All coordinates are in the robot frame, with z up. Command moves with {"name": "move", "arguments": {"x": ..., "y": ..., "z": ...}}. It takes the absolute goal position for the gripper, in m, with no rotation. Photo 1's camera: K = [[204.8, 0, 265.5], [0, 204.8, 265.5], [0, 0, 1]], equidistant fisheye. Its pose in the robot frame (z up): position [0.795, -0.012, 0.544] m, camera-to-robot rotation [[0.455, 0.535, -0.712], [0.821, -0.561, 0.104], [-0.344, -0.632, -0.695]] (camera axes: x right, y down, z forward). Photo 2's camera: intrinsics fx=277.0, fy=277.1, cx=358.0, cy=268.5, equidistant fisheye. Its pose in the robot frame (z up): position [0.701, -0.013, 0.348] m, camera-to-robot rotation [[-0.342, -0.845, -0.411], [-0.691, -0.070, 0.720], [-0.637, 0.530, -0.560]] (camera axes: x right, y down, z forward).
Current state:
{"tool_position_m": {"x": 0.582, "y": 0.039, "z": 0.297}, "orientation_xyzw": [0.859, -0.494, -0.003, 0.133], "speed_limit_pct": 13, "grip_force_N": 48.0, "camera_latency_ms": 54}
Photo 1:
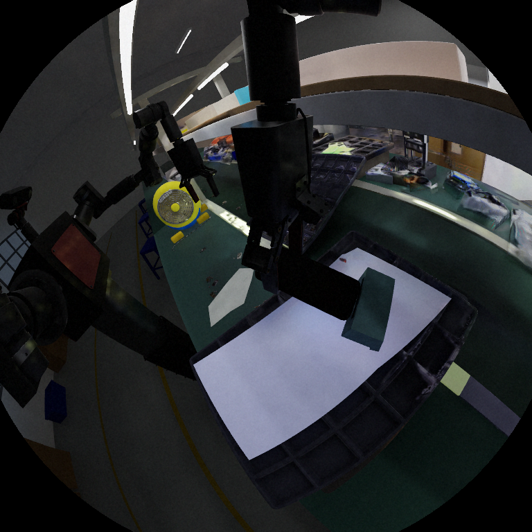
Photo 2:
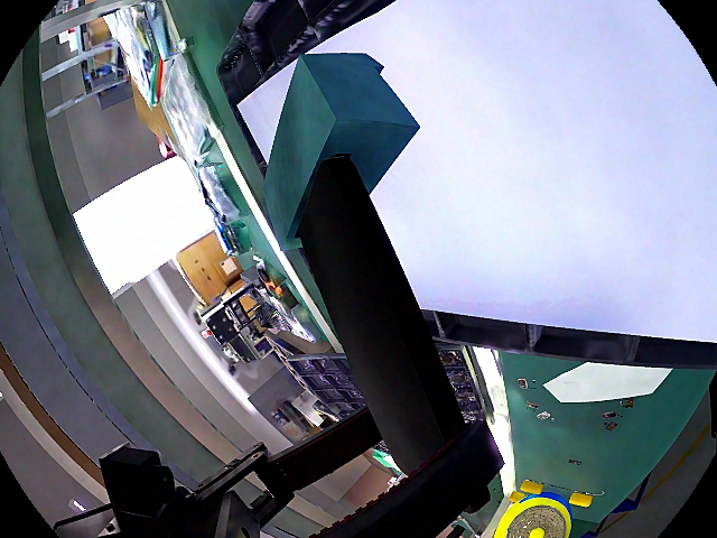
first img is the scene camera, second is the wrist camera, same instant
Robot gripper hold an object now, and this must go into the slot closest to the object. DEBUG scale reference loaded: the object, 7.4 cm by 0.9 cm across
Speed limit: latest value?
13%
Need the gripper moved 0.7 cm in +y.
{"name": "move", "arguments": {"x": 0.582, "y": 0.046, "z": 0.297}}
